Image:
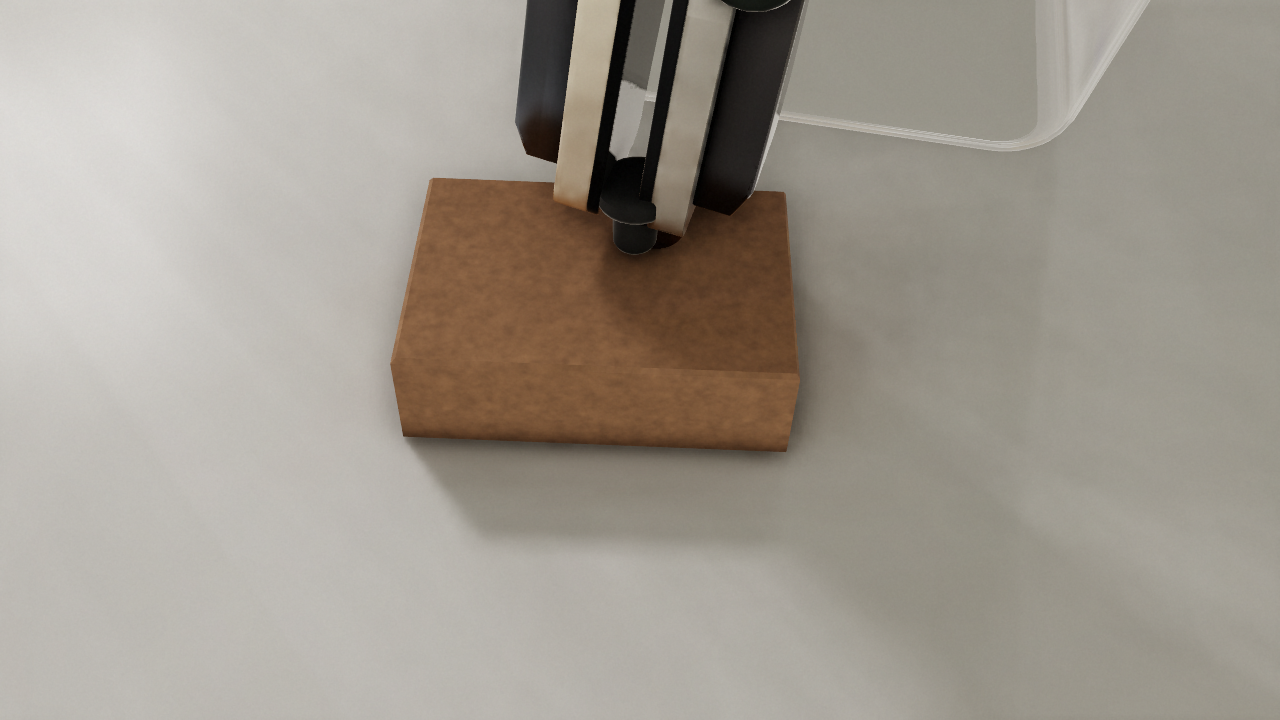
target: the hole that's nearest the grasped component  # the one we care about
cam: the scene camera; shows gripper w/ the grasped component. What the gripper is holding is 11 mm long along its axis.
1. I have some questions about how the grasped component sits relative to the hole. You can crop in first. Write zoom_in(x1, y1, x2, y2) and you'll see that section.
zoom_in(560, 120, 750, 310)
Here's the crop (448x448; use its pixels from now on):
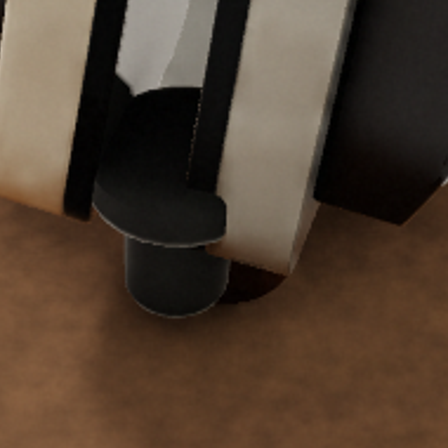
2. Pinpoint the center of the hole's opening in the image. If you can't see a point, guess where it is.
[220, 251]
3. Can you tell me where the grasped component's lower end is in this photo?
[176, 287]
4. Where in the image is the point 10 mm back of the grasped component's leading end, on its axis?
[180, 156]
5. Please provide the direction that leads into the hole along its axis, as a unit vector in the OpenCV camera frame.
[-0.03, 0.67, 0.75]
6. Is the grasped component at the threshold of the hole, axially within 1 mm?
yes
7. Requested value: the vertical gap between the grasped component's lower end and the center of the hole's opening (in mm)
0.6
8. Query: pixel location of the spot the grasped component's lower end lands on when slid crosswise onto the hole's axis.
[220, 244]
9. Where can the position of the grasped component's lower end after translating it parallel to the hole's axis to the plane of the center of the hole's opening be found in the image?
[176, 294]
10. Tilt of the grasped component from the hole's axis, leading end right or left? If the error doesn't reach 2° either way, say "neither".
neither
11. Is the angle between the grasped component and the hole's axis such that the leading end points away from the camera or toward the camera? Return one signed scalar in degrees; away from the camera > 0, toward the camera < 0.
1.2
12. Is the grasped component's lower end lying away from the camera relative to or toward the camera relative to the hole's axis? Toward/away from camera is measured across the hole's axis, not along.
toward
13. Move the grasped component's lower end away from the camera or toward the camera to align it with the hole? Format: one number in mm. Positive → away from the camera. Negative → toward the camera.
3.9
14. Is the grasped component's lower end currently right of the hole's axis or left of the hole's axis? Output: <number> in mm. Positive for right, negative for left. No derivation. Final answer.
-2.5
